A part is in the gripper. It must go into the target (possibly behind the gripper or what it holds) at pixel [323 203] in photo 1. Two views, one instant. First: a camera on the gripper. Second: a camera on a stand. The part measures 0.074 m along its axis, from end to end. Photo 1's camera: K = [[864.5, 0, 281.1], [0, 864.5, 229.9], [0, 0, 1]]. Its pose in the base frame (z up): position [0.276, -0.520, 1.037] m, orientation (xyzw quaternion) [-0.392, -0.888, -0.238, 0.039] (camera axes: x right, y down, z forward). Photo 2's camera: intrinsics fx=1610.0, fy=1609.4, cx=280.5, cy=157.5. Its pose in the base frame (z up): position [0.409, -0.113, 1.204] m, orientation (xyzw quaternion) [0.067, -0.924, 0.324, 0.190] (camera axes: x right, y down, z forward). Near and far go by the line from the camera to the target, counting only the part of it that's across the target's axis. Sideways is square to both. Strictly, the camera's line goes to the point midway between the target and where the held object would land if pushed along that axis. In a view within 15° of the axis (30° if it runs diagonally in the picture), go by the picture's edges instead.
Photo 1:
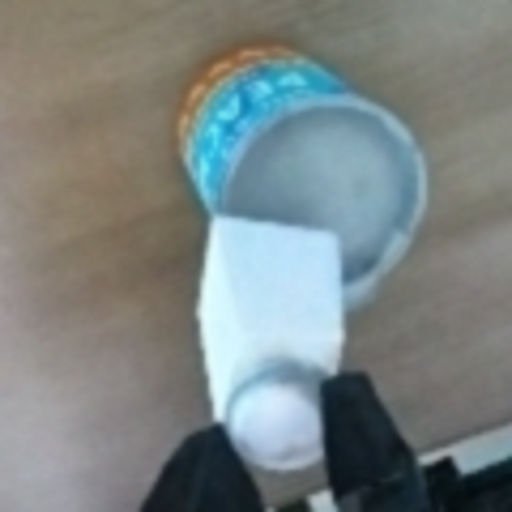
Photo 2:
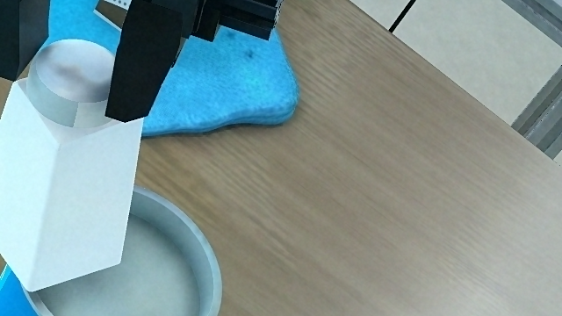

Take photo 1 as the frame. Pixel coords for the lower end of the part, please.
(264, 271)

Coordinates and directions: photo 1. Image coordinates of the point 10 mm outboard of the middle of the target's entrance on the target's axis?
(334, 216)

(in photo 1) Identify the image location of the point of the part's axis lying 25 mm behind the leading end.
(271, 315)

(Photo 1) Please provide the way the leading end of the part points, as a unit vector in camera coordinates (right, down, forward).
[-0.09, -0.44, 0.90]

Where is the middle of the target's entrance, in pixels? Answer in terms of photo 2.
(122, 267)

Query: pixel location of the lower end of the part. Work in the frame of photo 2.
(44, 236)

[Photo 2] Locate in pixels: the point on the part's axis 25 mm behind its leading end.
(57, 181)

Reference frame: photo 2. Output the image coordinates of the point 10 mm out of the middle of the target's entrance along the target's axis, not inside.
(132, 250)

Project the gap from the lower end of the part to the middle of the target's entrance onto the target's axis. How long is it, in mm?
5 mm

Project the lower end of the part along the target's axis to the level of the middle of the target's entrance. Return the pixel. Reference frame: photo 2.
(39, 245)

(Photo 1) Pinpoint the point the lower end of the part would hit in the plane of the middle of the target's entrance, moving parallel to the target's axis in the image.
(260, 264)

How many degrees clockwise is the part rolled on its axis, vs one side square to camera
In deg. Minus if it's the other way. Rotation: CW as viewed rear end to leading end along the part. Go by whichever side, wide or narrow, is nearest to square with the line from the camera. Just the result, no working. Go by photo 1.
19.3

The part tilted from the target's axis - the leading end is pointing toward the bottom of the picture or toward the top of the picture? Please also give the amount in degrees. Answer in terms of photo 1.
Up, 2.0 degrees

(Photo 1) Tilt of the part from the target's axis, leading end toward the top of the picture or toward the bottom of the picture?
Up

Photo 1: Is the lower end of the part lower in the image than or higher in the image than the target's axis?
Lower

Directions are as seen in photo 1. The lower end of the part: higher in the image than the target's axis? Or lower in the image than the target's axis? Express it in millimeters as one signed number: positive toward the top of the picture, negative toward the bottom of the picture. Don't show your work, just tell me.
-18

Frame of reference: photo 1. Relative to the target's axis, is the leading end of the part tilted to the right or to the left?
Right

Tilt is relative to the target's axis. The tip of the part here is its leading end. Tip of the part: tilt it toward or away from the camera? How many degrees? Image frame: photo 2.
Away, 2.1°

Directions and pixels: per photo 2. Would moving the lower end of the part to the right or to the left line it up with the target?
Right
